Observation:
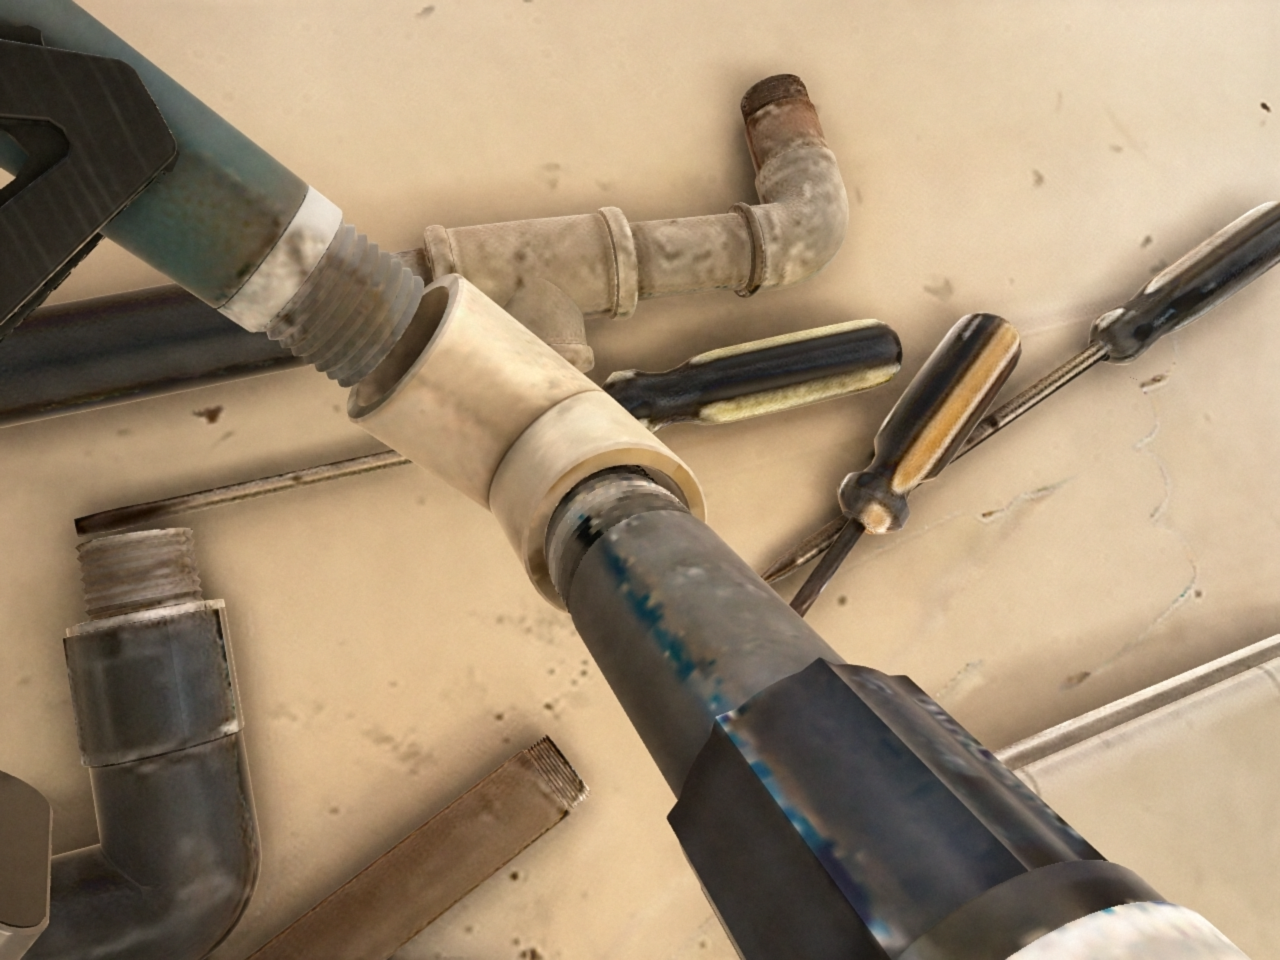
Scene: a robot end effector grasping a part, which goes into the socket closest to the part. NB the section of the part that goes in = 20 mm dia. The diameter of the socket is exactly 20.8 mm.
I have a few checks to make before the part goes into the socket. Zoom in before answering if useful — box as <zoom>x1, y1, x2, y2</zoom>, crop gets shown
<zoom>110, 110, 530, 530</zoom>
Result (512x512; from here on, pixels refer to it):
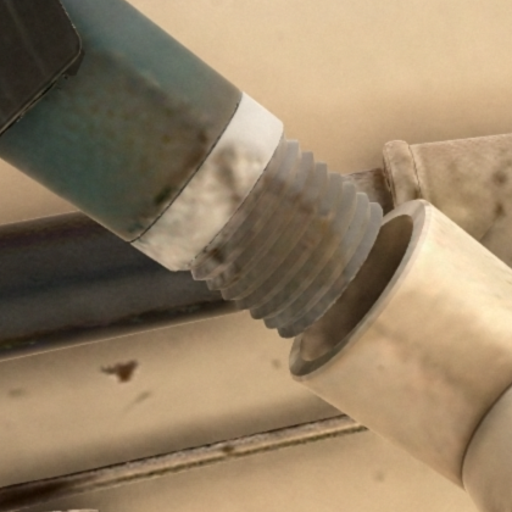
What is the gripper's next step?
It's lined up and straight, so push it straight in.
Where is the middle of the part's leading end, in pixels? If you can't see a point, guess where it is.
(331, 271)
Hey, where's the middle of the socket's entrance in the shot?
(355, 286)
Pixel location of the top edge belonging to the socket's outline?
(407, 216)
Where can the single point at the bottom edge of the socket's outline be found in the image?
(303, 356)
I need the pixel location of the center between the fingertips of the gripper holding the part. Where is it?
(30, 20)
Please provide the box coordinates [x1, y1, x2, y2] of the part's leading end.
[280, 204, 384, 340]
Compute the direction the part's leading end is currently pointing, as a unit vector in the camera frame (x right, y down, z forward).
[0.68, 0.51, 0.53]
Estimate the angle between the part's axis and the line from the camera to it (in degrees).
76 degrees
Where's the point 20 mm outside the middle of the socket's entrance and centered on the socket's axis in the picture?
(212, 182)
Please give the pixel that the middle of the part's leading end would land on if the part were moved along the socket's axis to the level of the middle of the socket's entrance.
(354, 287)
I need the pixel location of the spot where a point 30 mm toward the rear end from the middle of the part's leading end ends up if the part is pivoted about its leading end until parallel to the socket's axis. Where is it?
(101, 104)
